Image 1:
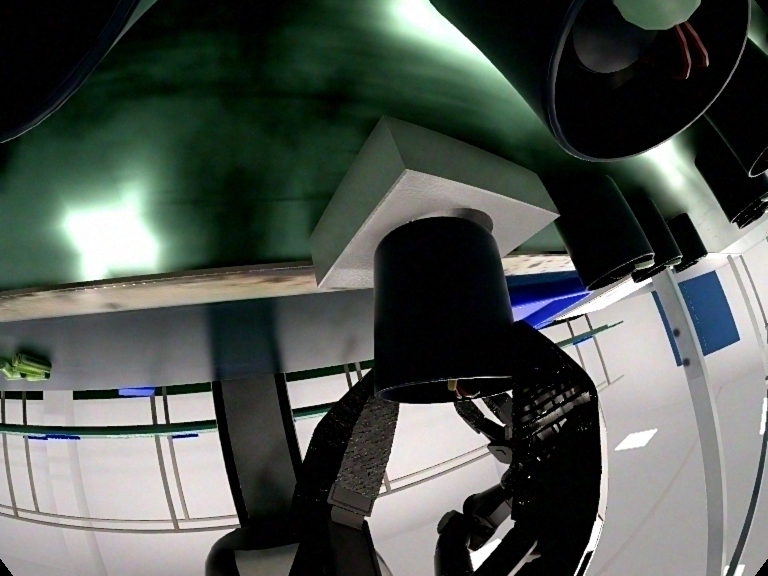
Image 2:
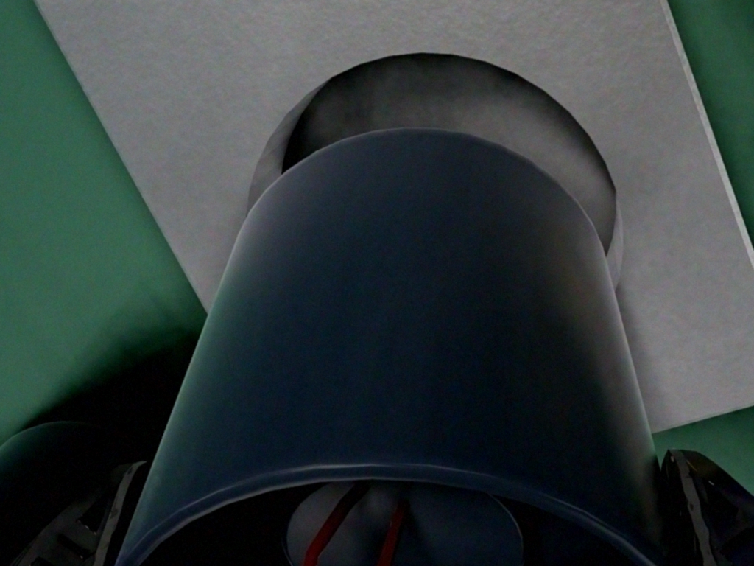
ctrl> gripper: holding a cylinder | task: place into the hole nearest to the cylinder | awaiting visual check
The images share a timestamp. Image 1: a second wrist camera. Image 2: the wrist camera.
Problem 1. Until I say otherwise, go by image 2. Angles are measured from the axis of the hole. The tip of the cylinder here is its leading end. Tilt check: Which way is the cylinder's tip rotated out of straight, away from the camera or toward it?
The tip is rotated 10° toward the camera.

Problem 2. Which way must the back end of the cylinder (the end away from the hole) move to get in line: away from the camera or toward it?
Toward it

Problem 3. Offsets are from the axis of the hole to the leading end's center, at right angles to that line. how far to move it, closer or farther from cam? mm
closer, 5.3 mm

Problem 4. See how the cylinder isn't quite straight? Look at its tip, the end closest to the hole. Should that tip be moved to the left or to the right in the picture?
Right

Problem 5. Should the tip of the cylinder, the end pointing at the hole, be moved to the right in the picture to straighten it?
Yes

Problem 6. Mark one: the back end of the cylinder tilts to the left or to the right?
right
